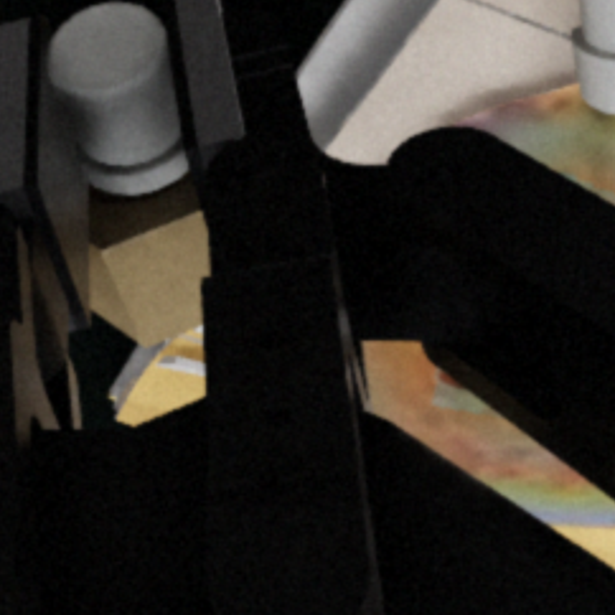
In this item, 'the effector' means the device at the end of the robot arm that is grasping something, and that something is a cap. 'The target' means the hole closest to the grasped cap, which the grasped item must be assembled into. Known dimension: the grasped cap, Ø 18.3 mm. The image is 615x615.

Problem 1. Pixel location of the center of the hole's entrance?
[131, 134]

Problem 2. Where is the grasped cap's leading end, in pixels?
[139, 137]

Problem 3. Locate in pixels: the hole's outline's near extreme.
[156, 196]

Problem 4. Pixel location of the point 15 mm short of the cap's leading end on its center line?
[112, 66]

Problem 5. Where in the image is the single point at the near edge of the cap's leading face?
[160, 190]

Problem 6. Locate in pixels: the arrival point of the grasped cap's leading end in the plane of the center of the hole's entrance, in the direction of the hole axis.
[144, 150]

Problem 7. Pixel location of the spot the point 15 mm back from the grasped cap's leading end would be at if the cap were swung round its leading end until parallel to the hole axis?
[111, 68]

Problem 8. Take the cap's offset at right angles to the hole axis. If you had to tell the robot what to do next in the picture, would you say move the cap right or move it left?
I'd say move it left.

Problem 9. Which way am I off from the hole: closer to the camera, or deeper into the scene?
Closer to the camera.

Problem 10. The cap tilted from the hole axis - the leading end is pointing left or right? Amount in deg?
left, 1°
